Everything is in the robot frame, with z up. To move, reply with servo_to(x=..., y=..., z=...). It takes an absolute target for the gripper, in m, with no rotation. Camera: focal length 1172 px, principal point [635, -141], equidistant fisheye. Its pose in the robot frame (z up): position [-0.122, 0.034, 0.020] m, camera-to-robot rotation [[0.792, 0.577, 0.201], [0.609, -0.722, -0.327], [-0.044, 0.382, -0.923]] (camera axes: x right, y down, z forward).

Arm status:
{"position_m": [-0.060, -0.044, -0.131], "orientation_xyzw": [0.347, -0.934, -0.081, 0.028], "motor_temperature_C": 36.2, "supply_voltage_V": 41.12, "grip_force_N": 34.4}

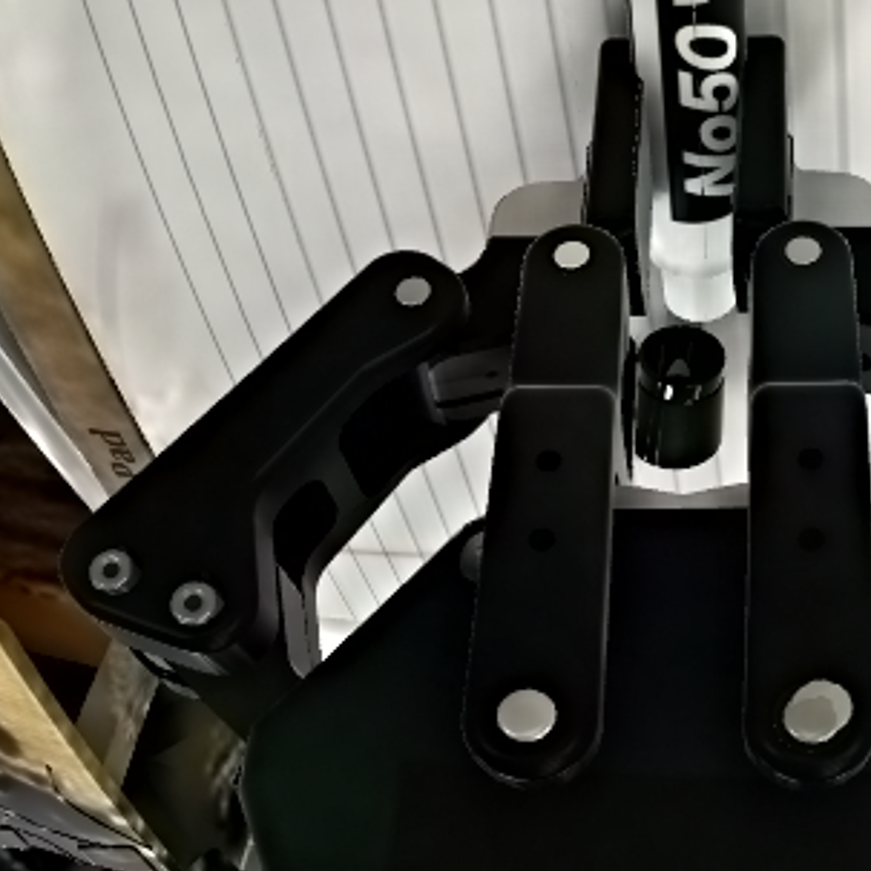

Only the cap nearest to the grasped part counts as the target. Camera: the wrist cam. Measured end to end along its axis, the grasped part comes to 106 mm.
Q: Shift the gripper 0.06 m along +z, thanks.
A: servo_to(x=-0.060, y=-0.044, z=-0.071)
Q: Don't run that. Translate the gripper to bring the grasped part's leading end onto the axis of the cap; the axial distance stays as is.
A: servo_to(x=-0.062, y=-0.045, z=-0.129)
